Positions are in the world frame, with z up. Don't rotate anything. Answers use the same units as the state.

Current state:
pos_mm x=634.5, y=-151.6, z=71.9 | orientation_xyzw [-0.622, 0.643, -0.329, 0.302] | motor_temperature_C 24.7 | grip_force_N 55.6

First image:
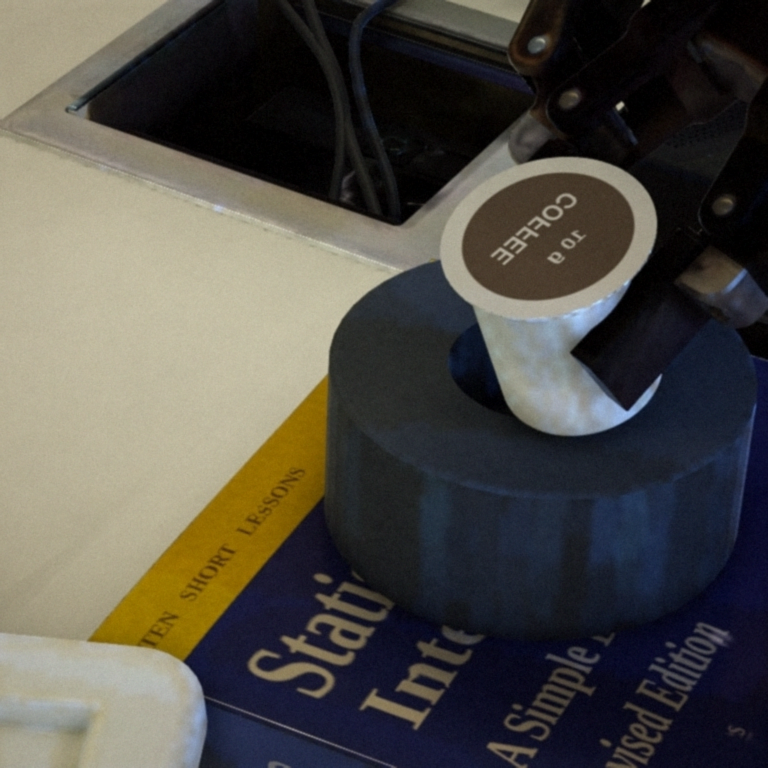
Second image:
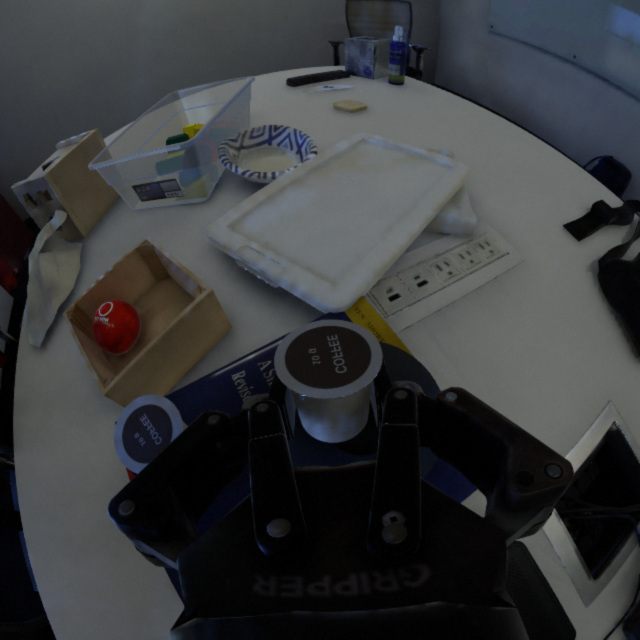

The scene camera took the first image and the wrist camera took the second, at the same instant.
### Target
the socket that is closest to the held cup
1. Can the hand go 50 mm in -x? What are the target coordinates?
x=584.5, y=-151.6, z=71.9
